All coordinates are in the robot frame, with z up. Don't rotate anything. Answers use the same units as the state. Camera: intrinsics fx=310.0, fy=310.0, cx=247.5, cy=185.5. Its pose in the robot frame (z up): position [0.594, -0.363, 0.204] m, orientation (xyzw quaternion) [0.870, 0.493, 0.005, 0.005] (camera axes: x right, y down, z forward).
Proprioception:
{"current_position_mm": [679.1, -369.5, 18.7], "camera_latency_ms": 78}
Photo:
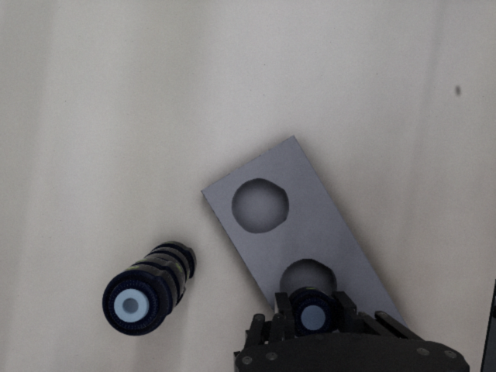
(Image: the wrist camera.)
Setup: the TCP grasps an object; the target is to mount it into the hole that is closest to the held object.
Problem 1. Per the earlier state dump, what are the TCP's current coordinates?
[679.1, -369.5, 18.7]
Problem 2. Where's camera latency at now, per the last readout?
78 ms
